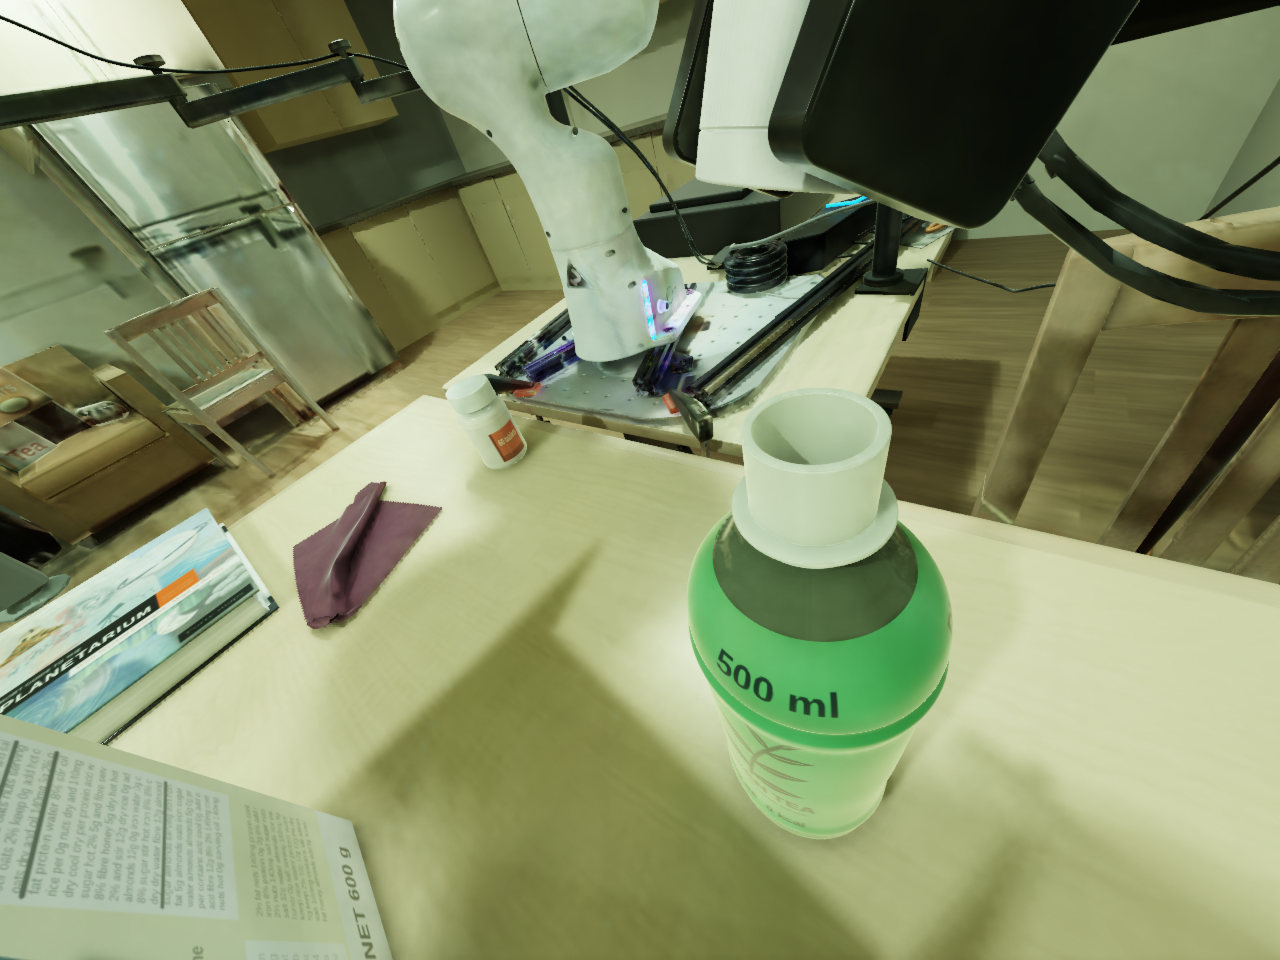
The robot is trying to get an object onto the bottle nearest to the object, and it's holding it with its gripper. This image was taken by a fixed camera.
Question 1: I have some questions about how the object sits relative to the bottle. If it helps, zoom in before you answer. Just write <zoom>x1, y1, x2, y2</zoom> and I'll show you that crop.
<zoom>510, 110, 1100, 700</zoom>
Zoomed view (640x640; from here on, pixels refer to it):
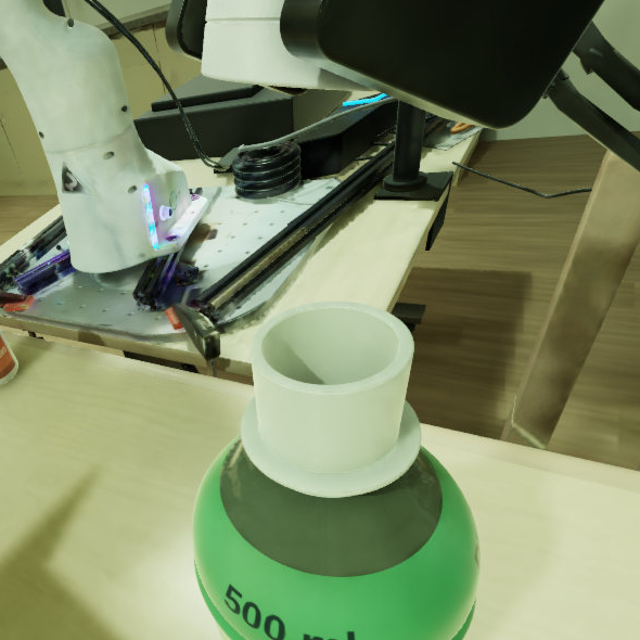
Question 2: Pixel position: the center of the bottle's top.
(327, 341)
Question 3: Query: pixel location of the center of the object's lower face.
(336, 79)
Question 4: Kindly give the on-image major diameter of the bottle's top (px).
164 px
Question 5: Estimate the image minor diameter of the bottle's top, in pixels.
93 px
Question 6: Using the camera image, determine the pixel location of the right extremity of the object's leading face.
(488, 86)
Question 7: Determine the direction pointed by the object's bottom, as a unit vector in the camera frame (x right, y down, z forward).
[-0.02, 0.78, 0.63]
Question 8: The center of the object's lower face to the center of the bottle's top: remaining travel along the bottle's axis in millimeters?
37.2 mm
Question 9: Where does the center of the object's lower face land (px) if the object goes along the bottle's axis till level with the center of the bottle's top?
(328, 342)
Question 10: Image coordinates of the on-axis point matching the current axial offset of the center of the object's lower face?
(335, 79)
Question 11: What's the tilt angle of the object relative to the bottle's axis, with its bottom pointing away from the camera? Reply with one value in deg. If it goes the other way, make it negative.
-8.0
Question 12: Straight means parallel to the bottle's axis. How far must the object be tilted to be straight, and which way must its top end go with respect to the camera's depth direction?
8.0 degrees, top end toward the camera
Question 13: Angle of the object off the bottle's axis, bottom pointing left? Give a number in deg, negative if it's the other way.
13.4
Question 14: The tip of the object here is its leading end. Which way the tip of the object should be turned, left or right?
It should be turned to the right.
